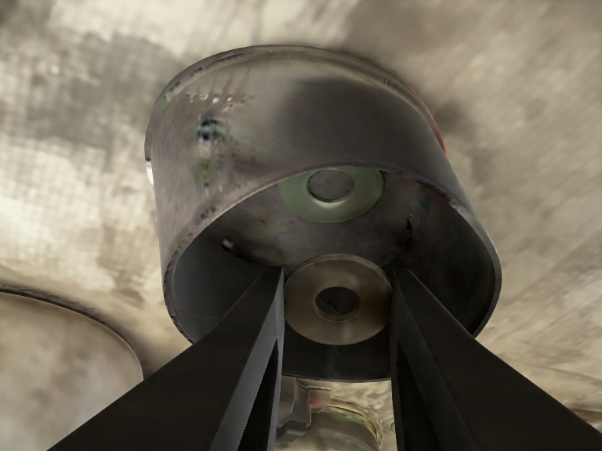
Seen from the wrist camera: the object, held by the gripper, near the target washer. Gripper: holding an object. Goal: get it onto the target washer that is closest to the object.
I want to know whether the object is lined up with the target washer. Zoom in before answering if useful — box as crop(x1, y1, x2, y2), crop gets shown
crop(190, 110, 490, 410)
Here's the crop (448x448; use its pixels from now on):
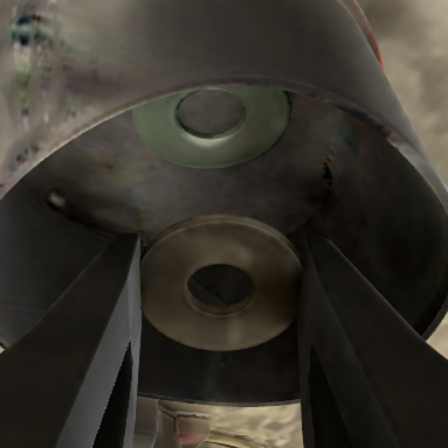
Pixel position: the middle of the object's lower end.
(220, 280)
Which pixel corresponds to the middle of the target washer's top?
(211, 115)
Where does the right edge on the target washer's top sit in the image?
(292, 112)
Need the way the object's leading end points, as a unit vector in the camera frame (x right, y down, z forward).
[0.05, -0.56, 0.83]
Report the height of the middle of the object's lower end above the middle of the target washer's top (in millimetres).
33
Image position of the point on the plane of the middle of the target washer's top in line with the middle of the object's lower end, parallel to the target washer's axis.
(214, 116)
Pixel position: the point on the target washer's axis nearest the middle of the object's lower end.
(217, 280)
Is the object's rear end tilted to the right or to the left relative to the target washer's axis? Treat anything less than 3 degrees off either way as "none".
none
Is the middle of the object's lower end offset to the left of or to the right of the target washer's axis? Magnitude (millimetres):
0 mm
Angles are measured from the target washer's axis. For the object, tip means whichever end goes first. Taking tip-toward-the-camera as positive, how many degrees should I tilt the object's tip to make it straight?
13 degrees
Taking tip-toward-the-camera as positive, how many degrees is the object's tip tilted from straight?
-13 degrees
